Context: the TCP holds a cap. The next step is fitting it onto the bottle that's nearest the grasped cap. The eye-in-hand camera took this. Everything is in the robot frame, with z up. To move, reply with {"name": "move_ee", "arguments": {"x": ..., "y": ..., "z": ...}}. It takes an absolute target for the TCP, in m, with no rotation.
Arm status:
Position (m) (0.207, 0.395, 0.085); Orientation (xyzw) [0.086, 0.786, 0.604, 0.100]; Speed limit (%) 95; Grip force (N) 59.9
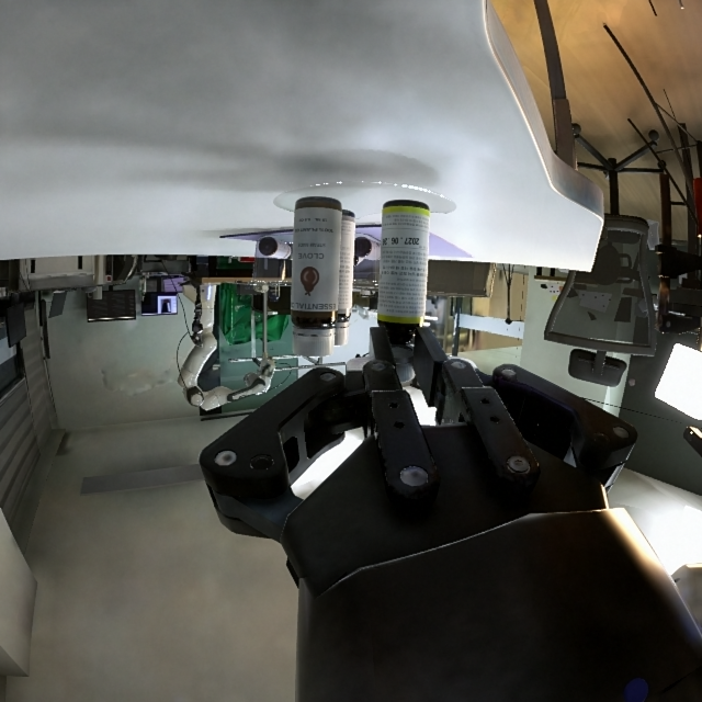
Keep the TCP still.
{"name": "move_ee", "arguments": {"x": 0.207, "y": 0.395, "z": 0.085}}
